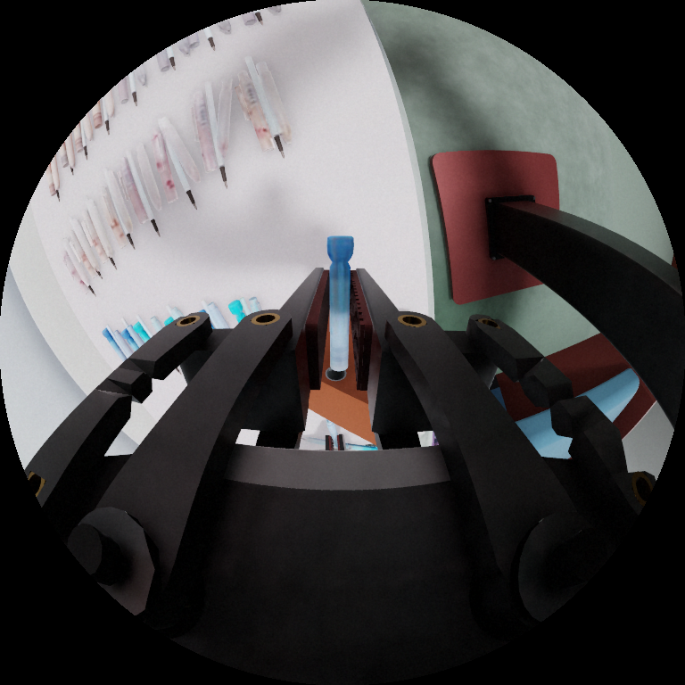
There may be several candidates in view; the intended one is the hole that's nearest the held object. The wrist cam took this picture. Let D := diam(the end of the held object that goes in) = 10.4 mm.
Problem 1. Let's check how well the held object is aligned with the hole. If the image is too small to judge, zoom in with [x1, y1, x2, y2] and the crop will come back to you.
[260, 300, 390, 430]
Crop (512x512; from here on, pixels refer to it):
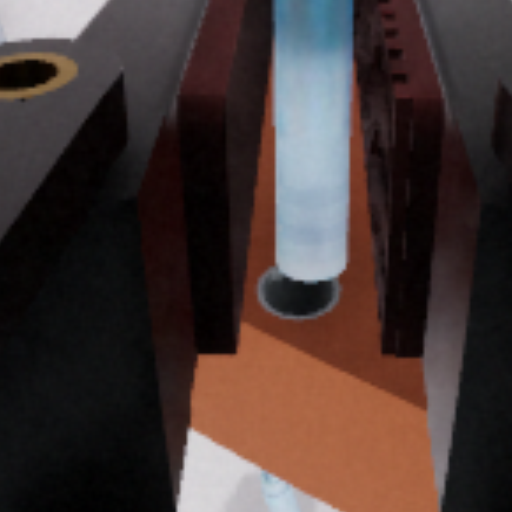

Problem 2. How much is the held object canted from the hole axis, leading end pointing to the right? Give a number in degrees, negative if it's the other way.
0.4

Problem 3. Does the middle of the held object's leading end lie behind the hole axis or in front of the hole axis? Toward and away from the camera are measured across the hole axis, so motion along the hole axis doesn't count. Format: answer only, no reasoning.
In front

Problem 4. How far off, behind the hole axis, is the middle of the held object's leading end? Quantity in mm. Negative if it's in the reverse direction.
-3.6

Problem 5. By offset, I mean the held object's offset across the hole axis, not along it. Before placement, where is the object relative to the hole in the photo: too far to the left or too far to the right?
It's too far to the right.

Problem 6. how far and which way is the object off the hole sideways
2.0 mm right

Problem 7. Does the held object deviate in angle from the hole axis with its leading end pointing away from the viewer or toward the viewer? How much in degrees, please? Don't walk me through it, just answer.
Toward, 11.7°

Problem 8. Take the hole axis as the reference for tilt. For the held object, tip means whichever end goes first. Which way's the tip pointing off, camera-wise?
Toward the camera.
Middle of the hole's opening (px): [298, 289]
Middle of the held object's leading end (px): [311, 262]
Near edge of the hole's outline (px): [298, 316]
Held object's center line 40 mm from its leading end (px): [313, 9]
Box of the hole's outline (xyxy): [262, 264, 334, 315]
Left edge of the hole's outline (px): [261, 289]
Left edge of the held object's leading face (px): [276, 262]
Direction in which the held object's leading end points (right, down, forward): [-0.01, 0.90, 0.44]
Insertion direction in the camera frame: [-0.02, 0.79, 0.61]
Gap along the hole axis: 9.5 mm
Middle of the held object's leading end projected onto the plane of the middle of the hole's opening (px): [310, 305]
